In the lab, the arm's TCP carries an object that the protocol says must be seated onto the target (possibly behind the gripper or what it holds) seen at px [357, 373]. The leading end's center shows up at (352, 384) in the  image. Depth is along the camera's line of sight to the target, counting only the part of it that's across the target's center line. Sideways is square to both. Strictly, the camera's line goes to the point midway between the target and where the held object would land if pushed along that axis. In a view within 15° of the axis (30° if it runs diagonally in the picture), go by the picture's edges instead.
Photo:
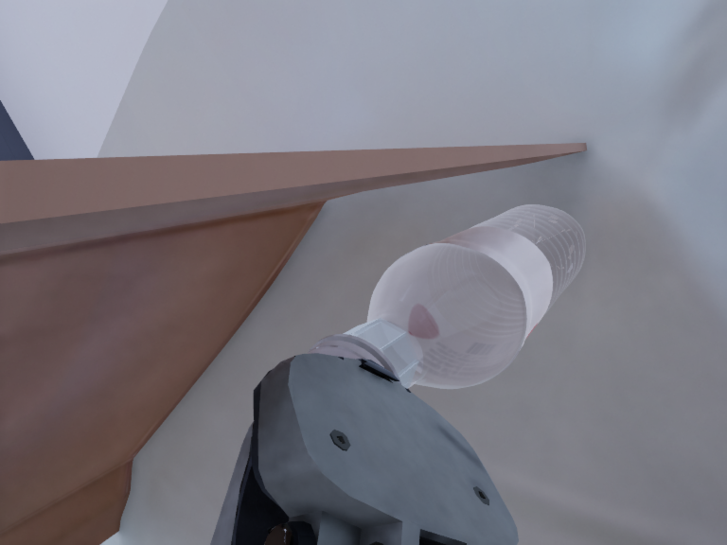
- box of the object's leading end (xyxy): [306, 334, 403, 432]
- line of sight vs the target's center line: 42 degrees
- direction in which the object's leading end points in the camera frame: [0.45, -0.30, 0.84]
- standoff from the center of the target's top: 7.2 mm
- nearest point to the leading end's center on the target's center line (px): (344, 382)
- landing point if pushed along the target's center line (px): (365, 375)
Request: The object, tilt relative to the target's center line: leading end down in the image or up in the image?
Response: up
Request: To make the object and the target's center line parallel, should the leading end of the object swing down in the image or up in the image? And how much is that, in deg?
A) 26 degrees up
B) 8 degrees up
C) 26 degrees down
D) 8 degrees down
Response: D
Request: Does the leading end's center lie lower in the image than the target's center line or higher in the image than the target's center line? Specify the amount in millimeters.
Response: lower, 1.9 mm
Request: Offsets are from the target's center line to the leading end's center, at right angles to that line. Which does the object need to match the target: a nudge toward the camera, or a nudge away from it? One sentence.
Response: It needs a nudge away from the camera.
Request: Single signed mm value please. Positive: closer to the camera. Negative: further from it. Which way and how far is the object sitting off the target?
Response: 2.1
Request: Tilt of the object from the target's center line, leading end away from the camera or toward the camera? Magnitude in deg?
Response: away, 1 degree
